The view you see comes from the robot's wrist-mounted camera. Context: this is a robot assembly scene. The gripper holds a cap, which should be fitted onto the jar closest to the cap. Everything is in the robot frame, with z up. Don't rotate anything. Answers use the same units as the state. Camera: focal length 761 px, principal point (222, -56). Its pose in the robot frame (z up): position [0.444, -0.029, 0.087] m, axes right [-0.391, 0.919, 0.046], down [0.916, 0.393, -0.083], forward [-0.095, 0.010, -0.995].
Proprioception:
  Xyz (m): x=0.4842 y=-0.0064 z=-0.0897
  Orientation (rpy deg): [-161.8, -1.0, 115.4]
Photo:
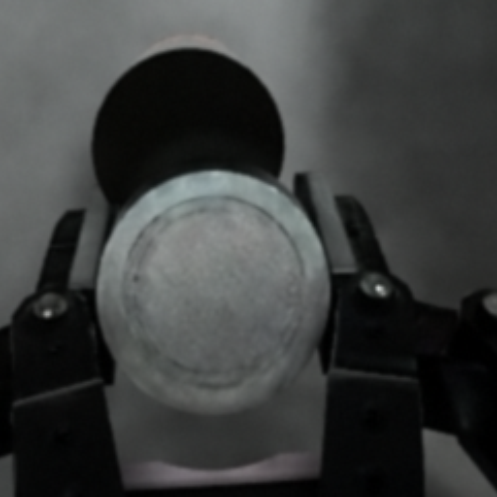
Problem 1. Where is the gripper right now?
x=0.4842 y=-0.0064 z=-0.0897
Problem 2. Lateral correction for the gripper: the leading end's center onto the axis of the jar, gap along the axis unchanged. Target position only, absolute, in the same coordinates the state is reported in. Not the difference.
x=0.4674 y=-0.0185 z=-0.0897
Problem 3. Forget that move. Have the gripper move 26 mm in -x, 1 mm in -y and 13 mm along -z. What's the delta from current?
x=-0.0260 y=-0.0010 z=-0.0130
